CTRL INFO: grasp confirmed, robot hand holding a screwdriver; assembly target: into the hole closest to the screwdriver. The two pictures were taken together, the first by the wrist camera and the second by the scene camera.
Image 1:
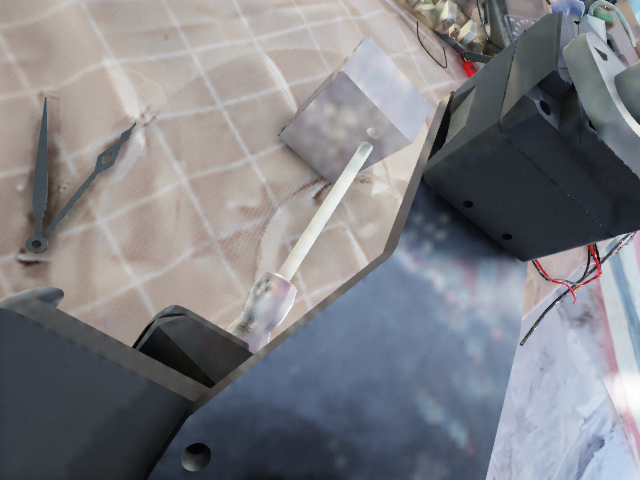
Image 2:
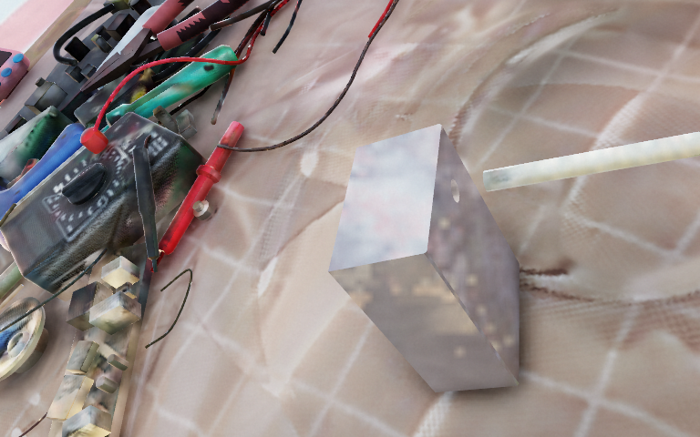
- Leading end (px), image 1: (367, 145)
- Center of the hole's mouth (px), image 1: (373, 133)
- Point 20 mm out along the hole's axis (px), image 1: (357, 159)
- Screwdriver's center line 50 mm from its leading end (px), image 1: (320, 225)
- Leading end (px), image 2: (485, 181)
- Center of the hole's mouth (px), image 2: (455, 190)
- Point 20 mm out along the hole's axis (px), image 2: (520, 175)
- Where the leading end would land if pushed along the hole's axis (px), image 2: (454, 188)
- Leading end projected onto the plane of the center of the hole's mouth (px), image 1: (374, 133)
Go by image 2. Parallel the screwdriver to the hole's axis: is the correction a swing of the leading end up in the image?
No
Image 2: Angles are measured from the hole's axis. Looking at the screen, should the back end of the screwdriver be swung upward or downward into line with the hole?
upward
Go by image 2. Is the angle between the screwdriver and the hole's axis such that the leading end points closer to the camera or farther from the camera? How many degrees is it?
Closer, 5°
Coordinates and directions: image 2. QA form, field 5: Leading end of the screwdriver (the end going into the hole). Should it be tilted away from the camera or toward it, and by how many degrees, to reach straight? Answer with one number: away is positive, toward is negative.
5°
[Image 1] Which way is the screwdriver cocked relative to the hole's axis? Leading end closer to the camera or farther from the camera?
Closer
